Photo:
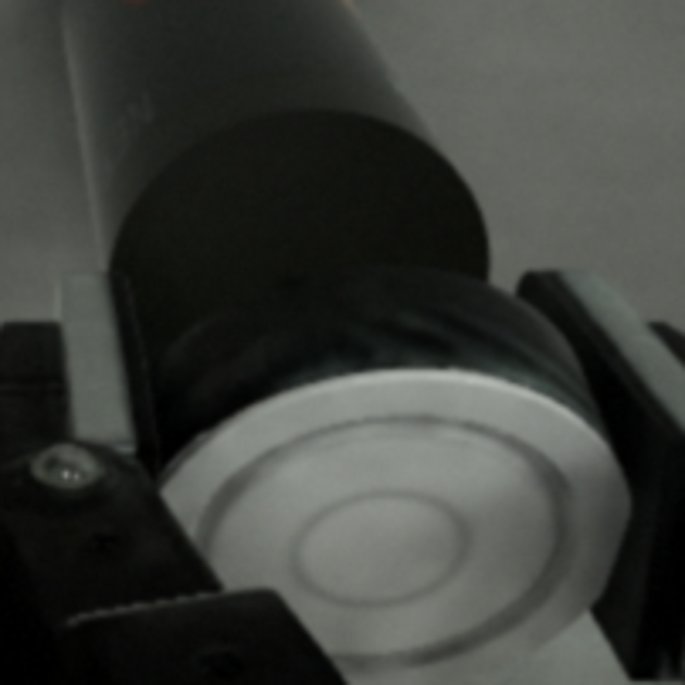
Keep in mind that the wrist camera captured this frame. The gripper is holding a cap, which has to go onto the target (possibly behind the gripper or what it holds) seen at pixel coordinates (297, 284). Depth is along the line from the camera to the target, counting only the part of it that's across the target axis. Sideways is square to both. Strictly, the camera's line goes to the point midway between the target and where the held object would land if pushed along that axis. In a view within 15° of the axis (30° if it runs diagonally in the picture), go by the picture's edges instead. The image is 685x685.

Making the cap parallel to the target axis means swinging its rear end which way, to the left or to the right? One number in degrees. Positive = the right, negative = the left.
5
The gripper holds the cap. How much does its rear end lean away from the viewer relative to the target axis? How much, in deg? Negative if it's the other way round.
11
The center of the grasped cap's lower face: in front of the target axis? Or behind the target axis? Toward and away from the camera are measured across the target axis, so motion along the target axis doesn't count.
in front
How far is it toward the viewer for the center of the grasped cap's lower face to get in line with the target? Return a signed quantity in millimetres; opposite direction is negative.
-1.6
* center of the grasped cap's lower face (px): (351, 438)
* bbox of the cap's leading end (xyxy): [125, 265, 586, 585]
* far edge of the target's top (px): (353, 434)
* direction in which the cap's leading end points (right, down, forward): [0.02, -0.61, 0.79]
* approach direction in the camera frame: [0.02, -0.43, 0.90]
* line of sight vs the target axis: 31°
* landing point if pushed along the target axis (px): (289, 273)
